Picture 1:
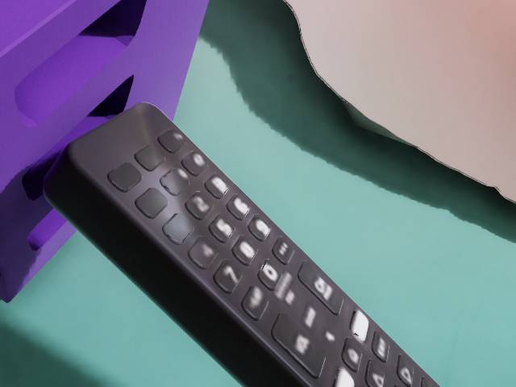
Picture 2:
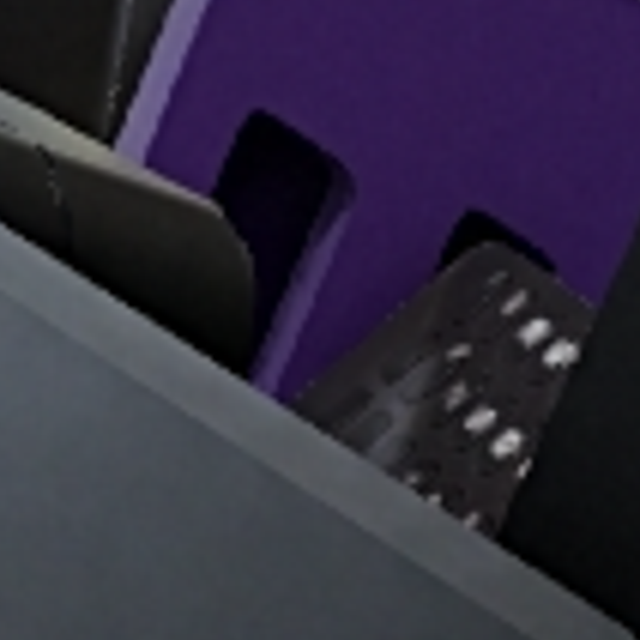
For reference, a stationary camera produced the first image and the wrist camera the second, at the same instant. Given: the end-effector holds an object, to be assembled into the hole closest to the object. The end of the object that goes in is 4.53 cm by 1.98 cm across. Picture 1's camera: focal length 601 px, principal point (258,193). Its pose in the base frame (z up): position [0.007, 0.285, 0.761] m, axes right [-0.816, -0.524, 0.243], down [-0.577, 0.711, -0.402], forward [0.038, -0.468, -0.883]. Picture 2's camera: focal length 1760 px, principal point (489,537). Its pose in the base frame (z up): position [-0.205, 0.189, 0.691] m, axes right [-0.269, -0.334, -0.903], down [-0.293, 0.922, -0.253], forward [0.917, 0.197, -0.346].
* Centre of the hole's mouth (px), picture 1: (81,140)
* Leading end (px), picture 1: (91,139)
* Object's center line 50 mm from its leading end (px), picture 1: (224,268)
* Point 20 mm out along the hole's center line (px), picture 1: (137,180)
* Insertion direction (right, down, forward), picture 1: [-0.82, -0.58, 0.04]
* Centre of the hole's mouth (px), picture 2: (462,362)
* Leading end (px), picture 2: (407,364)
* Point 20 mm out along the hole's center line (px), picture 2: (496,389)
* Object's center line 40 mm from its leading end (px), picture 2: (511,462)
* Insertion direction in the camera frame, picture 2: [-0.27, -0.29, 0.92]
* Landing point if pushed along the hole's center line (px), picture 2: (398,357)
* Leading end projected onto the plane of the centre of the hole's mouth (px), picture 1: (74,127)
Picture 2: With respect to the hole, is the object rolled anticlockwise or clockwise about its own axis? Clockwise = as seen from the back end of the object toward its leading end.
Clockwise
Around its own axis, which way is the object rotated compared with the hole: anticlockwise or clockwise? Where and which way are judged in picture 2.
Clockwise
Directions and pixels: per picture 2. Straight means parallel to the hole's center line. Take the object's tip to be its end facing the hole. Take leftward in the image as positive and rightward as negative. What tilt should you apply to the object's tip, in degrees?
-8°
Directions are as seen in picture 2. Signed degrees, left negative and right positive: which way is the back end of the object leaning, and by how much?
+8°
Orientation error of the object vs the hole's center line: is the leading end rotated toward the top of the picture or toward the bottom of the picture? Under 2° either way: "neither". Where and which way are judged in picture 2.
Up
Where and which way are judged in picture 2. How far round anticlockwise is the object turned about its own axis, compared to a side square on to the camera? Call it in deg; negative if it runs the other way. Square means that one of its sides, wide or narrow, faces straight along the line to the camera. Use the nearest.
-8
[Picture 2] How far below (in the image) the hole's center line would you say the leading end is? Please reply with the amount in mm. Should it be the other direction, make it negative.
-1
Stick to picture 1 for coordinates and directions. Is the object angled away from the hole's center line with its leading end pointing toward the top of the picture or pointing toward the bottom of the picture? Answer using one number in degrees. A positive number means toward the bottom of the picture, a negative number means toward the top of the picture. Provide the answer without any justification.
-9
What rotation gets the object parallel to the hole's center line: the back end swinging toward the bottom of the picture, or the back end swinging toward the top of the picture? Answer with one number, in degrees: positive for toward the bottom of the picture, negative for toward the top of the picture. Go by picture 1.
-9
